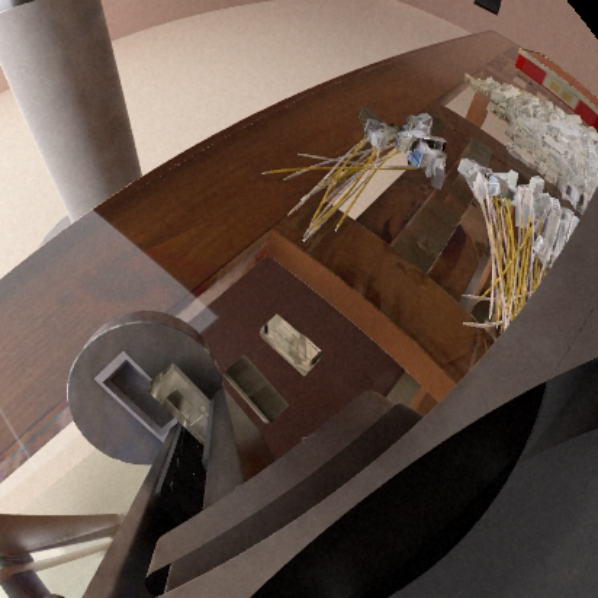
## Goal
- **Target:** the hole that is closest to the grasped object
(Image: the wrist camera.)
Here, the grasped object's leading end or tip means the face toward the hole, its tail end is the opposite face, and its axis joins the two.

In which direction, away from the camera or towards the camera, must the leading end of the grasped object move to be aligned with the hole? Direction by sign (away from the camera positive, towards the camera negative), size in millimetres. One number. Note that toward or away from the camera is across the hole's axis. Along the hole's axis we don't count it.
0.3
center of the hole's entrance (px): [144, 400]
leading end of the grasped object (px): [188, 400]
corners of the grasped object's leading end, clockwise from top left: [148, 382], [173, 361], [226, 417], [203, 436]
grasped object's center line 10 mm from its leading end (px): [190, 414]
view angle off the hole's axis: 24.2°
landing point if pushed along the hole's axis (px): [188, 398]
